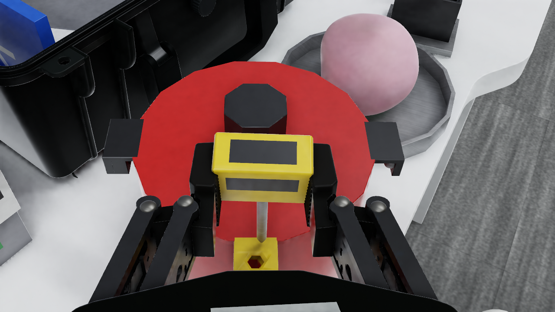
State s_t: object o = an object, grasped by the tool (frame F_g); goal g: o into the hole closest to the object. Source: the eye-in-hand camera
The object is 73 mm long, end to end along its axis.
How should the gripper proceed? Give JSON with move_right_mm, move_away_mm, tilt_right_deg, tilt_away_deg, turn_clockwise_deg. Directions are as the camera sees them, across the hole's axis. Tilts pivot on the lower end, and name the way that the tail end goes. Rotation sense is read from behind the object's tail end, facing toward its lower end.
{"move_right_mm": -2.1, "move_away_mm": -8.0, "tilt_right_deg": 0, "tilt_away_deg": 11, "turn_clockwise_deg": 0}

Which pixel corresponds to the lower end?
(261, 241)

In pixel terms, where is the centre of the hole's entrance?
(255, 260)

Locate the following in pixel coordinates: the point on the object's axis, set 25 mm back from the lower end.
(262, 216)

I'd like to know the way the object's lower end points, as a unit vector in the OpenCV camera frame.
[-0.03, 0.50, 0.87]

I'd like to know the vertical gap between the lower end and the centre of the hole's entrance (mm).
1.5

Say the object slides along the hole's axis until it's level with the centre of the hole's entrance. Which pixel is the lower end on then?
(261, 243)
